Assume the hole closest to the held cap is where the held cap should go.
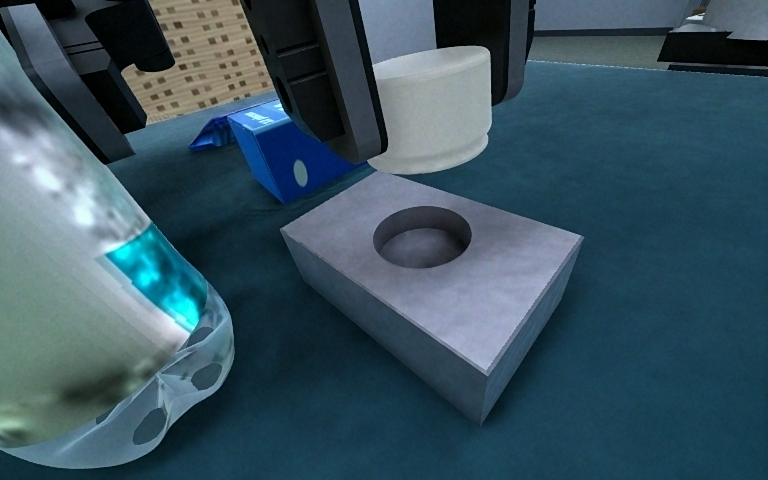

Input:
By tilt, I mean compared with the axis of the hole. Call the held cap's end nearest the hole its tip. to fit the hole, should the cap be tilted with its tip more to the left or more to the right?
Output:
left
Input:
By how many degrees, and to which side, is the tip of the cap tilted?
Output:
3° to the right
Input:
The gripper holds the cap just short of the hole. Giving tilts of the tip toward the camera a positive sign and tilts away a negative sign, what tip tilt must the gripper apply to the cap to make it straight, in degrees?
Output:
-2°
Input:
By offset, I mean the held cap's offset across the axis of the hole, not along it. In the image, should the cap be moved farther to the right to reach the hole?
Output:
No
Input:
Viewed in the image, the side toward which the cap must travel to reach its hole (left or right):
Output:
Left
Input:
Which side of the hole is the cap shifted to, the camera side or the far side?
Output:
The camera side, 6.6 mm.
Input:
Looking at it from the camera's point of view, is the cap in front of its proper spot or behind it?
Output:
front
